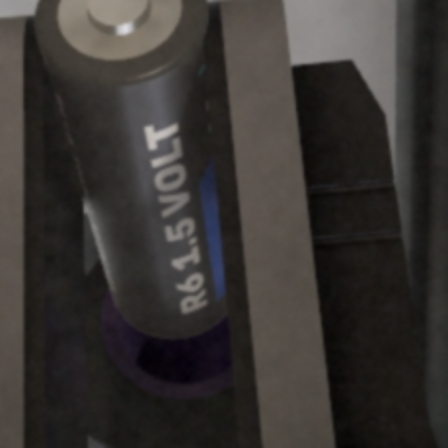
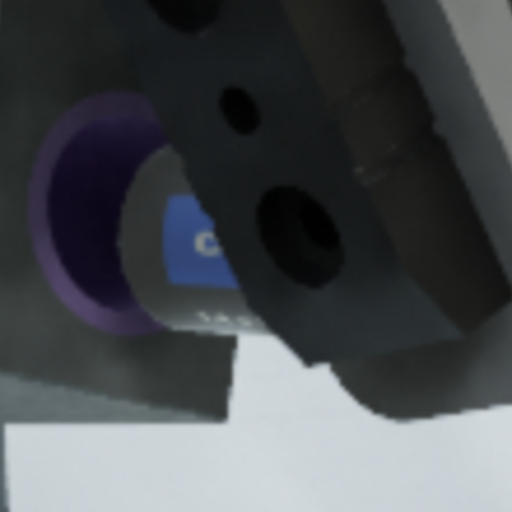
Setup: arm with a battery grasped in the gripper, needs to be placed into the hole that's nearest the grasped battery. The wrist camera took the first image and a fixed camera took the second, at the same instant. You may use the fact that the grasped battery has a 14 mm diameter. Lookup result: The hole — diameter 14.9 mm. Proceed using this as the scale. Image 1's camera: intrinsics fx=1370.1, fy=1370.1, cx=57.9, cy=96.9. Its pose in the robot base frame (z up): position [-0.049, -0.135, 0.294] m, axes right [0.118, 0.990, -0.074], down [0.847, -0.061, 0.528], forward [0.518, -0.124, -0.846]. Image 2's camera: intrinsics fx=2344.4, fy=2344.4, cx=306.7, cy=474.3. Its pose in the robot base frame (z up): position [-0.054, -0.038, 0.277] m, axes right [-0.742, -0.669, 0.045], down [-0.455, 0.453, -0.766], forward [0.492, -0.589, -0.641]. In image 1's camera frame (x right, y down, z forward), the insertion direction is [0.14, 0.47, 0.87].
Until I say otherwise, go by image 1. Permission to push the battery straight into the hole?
No. Swing the battery's tail end 6.3° to the near side, pivoting on its leading end. Shift the battery 2.4 mm to the near side. Then push it straight in.

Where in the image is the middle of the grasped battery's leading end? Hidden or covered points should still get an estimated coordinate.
(175, 282)

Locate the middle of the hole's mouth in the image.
(183, 317)

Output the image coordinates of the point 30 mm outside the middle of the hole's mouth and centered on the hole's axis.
(164, 209)

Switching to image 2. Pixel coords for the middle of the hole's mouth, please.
(129, 213)

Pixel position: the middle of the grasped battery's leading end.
(184, 235)

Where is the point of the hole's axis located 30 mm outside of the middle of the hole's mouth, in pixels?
(406, 180)

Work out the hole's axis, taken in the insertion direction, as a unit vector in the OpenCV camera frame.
[-0.67, -0.01, 0.75]

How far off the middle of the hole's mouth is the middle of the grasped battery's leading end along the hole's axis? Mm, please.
4.7 mm

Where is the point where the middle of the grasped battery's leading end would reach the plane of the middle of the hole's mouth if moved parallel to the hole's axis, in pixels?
(145, 239)

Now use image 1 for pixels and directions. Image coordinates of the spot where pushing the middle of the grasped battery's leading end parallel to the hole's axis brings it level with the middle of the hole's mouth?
(177, 297)

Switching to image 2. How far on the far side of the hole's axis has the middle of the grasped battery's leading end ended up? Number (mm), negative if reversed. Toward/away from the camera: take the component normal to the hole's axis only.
+1.3
